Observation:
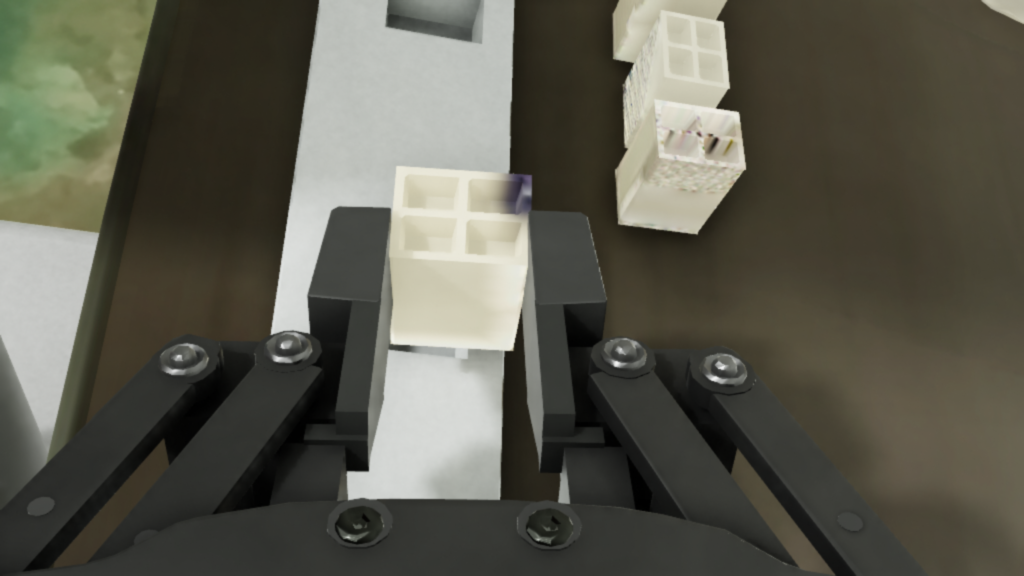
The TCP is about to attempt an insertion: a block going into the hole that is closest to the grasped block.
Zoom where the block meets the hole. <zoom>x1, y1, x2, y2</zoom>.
<zoom>300, 150, 650, 500</zoom>
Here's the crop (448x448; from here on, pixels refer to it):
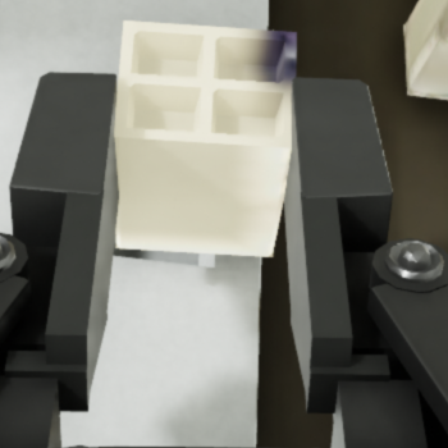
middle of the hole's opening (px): (145, 206)
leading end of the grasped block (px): (197, 198)
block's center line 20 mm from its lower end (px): (205, 104)
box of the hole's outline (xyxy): [66, 146, 219, 267]
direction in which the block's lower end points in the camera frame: [-0.09, 0.49, 0.87]
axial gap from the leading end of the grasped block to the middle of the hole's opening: 13.8 mm
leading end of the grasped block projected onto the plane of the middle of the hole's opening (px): (176, 249)

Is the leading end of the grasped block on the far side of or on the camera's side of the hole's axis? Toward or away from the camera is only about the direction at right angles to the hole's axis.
camera's side

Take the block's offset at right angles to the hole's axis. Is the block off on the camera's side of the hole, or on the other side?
the camera's side

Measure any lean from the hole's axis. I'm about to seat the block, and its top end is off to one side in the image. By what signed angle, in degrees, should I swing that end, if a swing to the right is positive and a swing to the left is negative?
8°
